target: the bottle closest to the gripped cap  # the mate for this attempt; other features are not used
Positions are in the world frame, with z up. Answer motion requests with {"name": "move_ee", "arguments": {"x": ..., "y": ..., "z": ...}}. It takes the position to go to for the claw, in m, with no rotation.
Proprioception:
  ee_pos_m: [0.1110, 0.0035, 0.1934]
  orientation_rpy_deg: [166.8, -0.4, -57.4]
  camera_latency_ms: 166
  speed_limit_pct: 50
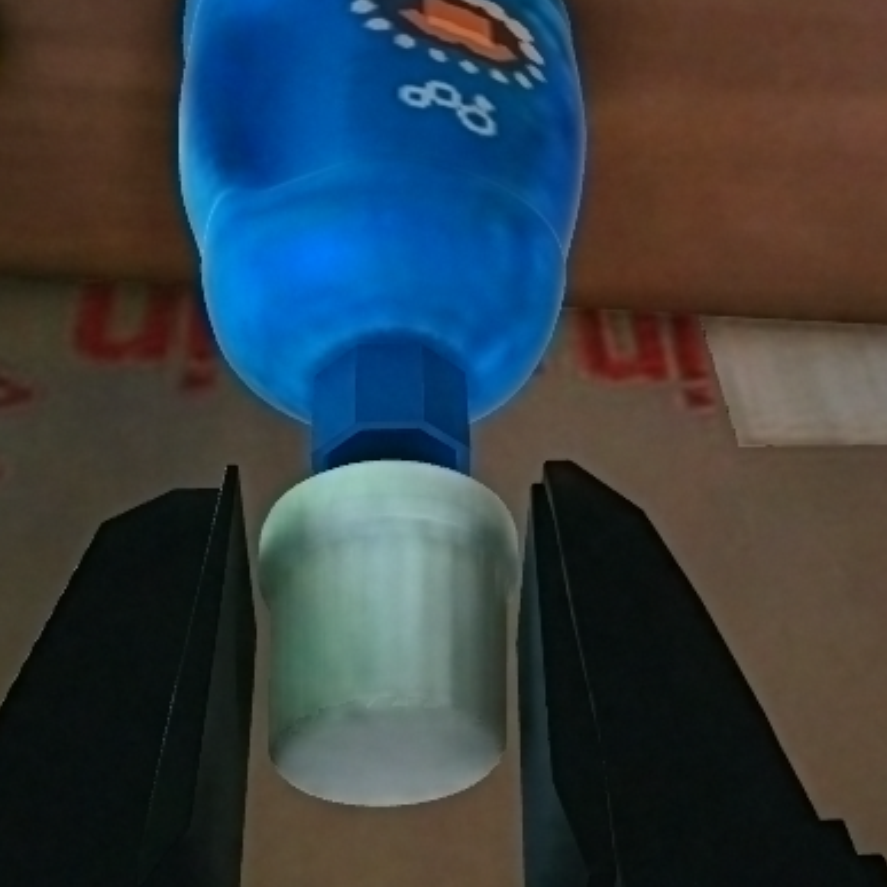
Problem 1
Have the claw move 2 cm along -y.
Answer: {"name": "move_ee", "arguments": {"x": 0.1110, "y": -0.0165, "z": 0.1934}}
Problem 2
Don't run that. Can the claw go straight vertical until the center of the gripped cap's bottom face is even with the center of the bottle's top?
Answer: {"name": "move_ee", "arguments": {"x": 0.1110, "y": 0.0035, "z": 0.1756}}
